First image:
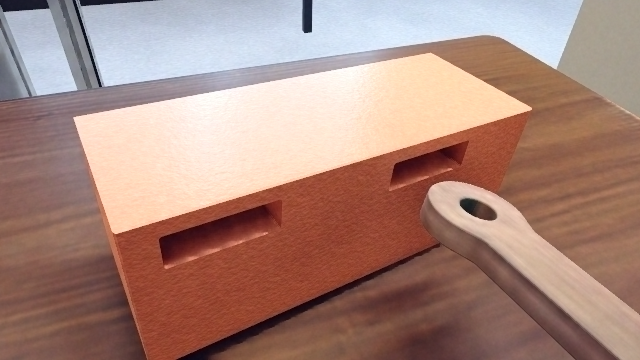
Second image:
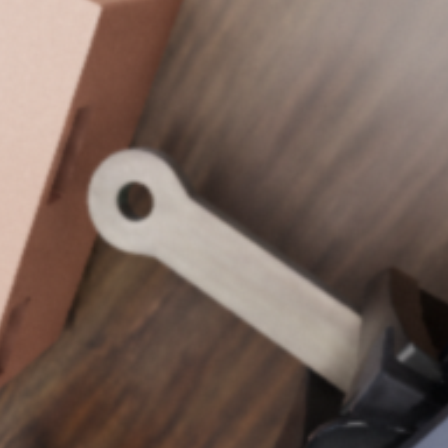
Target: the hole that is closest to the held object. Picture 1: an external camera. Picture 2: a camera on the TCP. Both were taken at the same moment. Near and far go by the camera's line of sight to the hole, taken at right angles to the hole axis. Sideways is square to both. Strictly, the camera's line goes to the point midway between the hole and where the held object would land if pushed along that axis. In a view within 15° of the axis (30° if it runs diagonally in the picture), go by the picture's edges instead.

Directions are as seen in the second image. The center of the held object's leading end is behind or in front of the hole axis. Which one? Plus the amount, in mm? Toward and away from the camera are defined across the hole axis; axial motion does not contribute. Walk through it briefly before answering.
The second image: leading end at [99, 172], hole at [70, 154]
The first image: leading end at [440, 191], hole at [430, 165]
Let g be the gap along the axis, d the offset away from the second image's camera, and s the offset downward in the second image
s ≈ 0.2 mm
In the second image it looks 8.4 mm out along the axis: 0.93 g + 0.36 d = 8.4
In the first image it looks 3.8 mm across the axis (down is positive): 0.98 d + 0.22 s = 3.8
Solving: g = 7.5 mm, d = 3.8 mm
Answer: Behind, 3.8 mm
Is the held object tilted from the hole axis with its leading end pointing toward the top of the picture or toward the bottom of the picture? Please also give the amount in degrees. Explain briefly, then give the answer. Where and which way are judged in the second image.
Leading end at [99, 172]
50 mm back along its center line: [268, 289]
If it were straight, that would be at [279, 271]
The difference has a component of 21.3 px toward the bottom of the picture
At about 4.35 px/mm, that's 21.3 / 4.35 = 4.9 mm
Its tail end leans asin(4.9 / 50) = 6° that way, so its leading end points toward the top of the picture
Answer: Up, 6°
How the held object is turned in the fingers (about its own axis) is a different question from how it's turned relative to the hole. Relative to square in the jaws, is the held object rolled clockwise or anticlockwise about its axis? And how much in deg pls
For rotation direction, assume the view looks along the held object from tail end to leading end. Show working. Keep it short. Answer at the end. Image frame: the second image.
Across its leading end, its midline runs from [88, 192] to [110, 151]
Square in the fingers, that would run from [91, 191] to [108, 152]
So it's rolled about 12° clockwise
Answer: Clockwise, 12°
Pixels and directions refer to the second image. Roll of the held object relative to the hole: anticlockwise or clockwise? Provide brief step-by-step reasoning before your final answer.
Across its leading end, its midline runs from [88, 192] to [110, 151]
Matched to the hole, that would run from [91, 191] to [108, 152]
So it's rolled about 11° clockwise
Answer: Clockwise
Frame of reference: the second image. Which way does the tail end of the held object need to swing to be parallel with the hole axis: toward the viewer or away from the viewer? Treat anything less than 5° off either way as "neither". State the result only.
neither
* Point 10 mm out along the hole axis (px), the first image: [455, 185]
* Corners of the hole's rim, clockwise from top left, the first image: [394, 163], [469, 139], [460, 166], [388, 191]
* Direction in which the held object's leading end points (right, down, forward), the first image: [-0.45, -0.53, 0.72]
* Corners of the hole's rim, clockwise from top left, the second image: [77, 109], [96, 101], [64, 196], [45, 207]
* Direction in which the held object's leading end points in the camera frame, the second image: [-0.79, -0.54, 0.29]
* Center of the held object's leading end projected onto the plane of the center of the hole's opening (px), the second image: [74, 158]
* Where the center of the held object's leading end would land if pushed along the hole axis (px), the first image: [422, 176]
